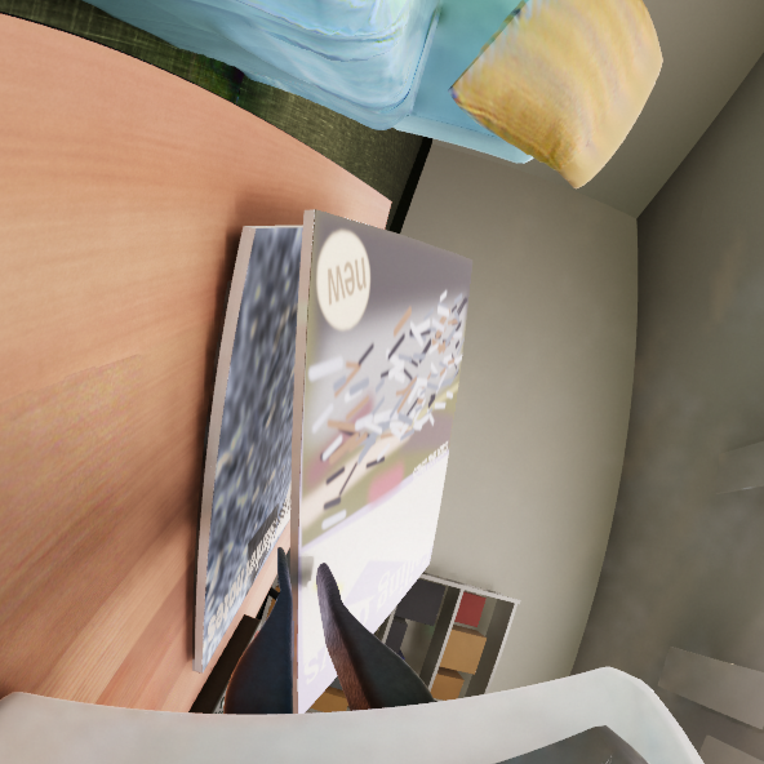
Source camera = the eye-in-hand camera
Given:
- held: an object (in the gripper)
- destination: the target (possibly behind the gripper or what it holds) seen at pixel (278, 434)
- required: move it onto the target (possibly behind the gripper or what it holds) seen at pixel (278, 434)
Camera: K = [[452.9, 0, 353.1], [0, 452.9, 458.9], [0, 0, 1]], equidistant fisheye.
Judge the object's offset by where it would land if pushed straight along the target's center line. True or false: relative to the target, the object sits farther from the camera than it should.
False

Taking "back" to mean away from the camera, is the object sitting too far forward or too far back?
too far forward

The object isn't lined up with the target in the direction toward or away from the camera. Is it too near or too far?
Too near

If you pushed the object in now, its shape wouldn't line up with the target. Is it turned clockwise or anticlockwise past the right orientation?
It's turned clockwise past it.

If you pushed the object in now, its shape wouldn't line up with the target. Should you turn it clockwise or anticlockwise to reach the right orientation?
Turn it anticlockwise.

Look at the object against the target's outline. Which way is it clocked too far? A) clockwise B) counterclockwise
A

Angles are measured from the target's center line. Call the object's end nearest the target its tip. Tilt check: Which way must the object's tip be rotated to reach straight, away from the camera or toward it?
The tip must be rotated 23.1° toward the camera.

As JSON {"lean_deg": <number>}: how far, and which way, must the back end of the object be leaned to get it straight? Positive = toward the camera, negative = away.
{"lean_deg": -23.1}

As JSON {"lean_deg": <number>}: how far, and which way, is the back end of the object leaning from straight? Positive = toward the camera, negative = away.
{"lean_deg": 23.1}

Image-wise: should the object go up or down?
Down
